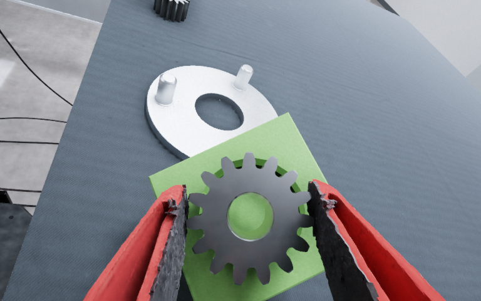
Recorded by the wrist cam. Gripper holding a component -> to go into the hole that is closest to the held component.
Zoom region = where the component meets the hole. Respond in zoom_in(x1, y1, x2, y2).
zoom_in(130, 71, 360, 301)
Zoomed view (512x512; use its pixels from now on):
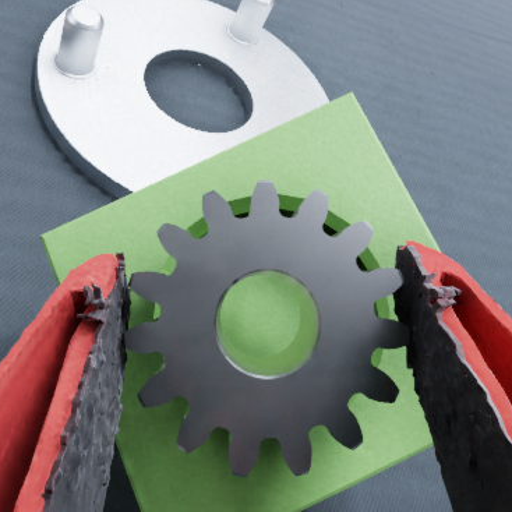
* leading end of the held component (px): (260,315)
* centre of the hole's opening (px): (270,307)
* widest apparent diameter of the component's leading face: 231 px
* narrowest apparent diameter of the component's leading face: 223 px
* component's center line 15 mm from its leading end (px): (264,319)
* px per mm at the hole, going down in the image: 5.1
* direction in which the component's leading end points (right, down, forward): [-0.02, 0.19, 0.98]

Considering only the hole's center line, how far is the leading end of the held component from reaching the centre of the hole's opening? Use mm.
Hard to tell when looking along the axis: roughly 5 to 19 mm. A side view would settle it.
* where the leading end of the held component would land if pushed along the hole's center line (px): (262,316)
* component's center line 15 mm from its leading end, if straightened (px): (256,312)

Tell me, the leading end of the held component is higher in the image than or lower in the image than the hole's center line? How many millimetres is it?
1.8 mm lower

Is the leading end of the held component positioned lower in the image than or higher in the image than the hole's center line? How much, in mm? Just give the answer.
1.8 mm lower

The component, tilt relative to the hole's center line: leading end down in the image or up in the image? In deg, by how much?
4.0° up

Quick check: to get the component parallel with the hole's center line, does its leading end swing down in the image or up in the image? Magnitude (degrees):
4.0° down

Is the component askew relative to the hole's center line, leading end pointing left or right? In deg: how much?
4.8° left

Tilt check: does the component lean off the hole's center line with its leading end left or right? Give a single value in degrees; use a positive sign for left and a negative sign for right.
4.8
